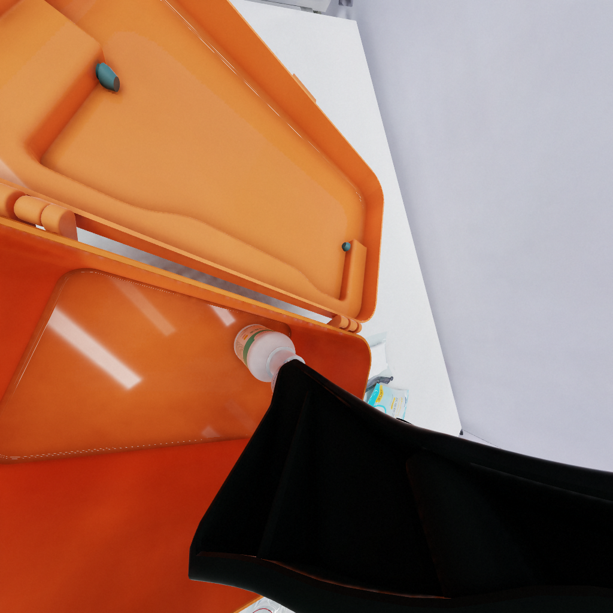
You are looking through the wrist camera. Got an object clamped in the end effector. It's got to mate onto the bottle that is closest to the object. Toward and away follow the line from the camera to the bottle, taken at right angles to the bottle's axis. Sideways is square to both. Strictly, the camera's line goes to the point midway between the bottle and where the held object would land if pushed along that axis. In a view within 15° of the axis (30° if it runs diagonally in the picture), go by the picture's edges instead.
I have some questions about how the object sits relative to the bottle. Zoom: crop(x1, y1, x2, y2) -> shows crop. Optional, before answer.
crop(230, 340, 330, 440)
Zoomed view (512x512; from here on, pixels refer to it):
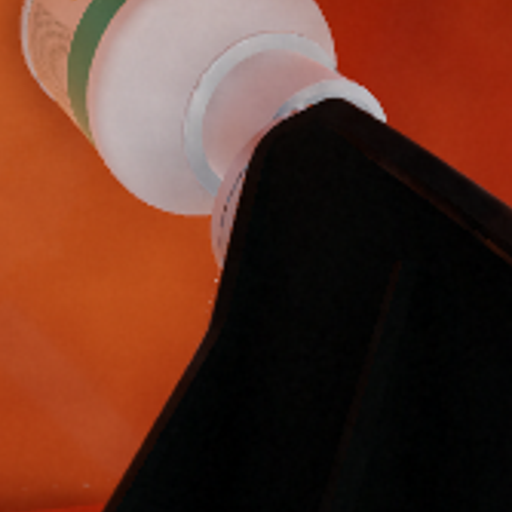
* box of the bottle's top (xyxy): [252, 80, 390, 237]
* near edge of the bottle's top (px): (271, 117)
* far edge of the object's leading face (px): (370, 247)
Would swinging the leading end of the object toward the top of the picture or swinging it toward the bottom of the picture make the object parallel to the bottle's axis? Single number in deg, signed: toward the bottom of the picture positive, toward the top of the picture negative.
5
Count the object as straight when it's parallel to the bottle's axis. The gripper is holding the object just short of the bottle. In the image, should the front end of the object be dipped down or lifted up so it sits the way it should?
down
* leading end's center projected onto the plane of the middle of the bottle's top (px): (290, 187)
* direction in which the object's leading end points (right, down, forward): [-0.51, -0.12, 0.85]
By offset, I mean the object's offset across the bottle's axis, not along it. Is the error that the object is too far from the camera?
No
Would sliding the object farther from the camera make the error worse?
No
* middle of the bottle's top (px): (324, 158)
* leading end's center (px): (308, 201)
